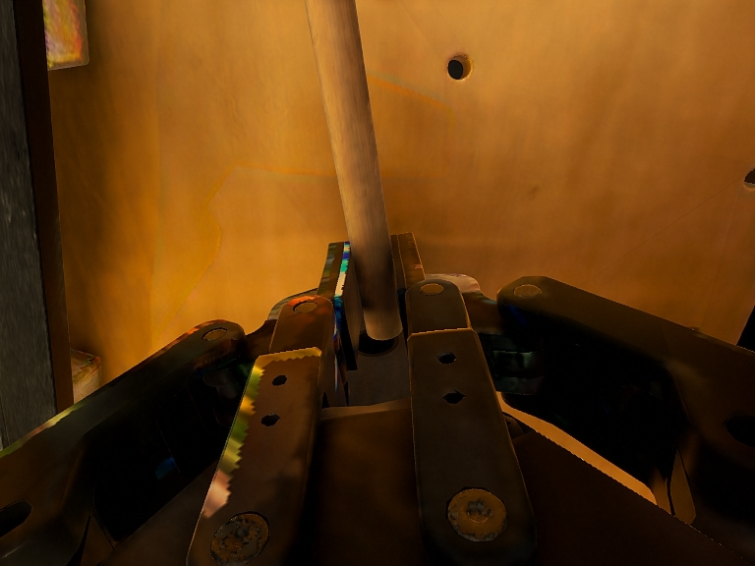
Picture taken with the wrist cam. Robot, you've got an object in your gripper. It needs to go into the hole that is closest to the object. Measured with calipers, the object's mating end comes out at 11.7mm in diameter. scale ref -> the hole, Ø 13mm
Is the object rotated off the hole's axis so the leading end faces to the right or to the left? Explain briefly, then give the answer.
Leading end at [385, 330]
50 mm back along its center line: [359, 176]
If it were straight, that would be at [370, 176]
The difference has a component of 10.9 px to the left
At about 3.73 px/mm, that's 10.9 / 3.73 = 2.9 mm
Its back end leans asin(2.9 / 50) = 3° that way, so its leading end points to the right
Answer: Right

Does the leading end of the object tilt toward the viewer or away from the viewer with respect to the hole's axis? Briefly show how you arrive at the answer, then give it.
Leading end at [385, 330]
50 mm back along its center line: [359, 176]
If it were straight, that would be at [370, 176]
The difference has a component of 1.8 px away from the viewer
At about 1.1 px/mm, that's 1.8 / 1.1 = 1.6 mm
Its back end leans asin(1.6 / 50) = 2° that way, so its leading end points toward the viewer
Answer: Toward
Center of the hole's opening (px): [374, 341]
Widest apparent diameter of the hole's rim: 40 px
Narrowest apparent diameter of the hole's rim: 24 px
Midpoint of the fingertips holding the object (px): [375, 268]
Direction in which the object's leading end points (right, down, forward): [0.15, 0.88, 0.46]
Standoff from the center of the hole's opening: 3.8 mm
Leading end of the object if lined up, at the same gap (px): [373, 331]
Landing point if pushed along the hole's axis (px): [385, 340]
